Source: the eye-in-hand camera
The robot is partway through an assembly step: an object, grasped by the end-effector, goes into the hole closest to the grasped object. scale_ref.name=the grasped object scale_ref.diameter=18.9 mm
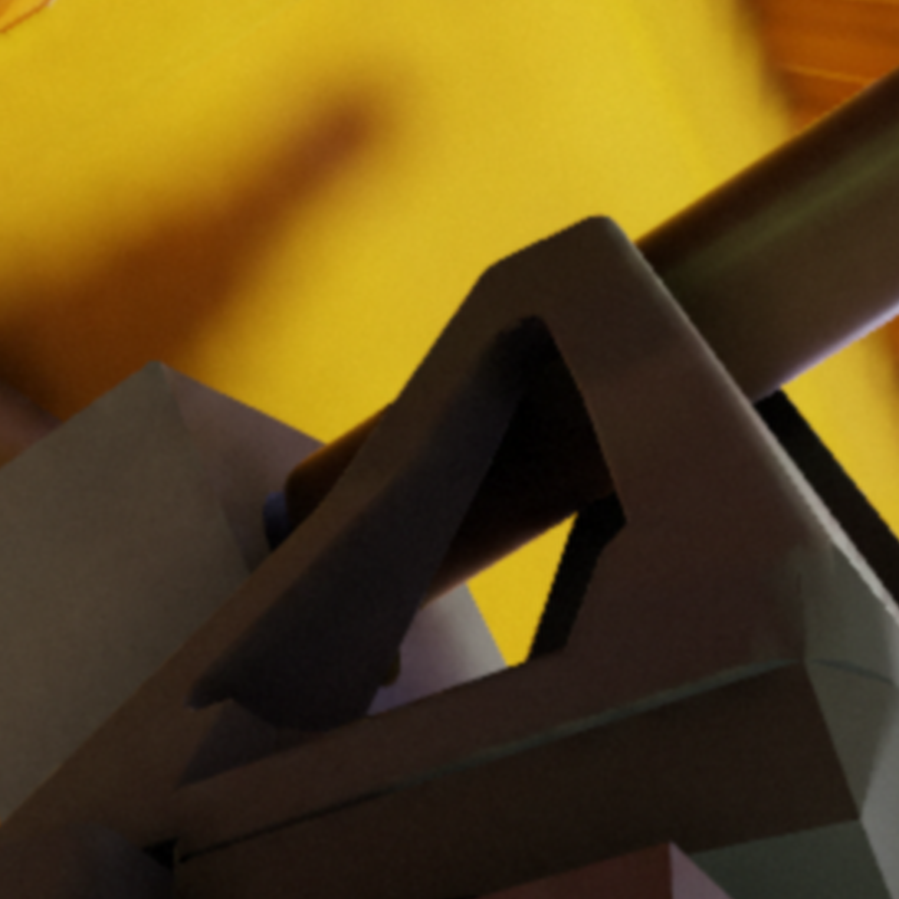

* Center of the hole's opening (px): (333, 586)
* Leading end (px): (336, 550)
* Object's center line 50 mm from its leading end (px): (760, 278)
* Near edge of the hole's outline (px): (299, 610)
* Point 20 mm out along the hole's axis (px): (492, 483)

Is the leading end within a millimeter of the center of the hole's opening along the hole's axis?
No
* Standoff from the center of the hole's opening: 3.2 mm
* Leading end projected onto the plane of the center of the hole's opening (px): (312, 566)

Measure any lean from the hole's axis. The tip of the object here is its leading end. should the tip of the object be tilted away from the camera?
no

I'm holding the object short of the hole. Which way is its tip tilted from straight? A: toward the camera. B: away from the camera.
B

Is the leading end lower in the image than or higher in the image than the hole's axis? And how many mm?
Higher, 2.9 mm

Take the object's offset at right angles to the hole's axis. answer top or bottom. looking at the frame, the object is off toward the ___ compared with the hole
top

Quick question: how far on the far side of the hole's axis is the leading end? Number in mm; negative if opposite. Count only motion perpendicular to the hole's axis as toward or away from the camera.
-2.1

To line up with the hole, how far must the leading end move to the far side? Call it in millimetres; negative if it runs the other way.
2.1
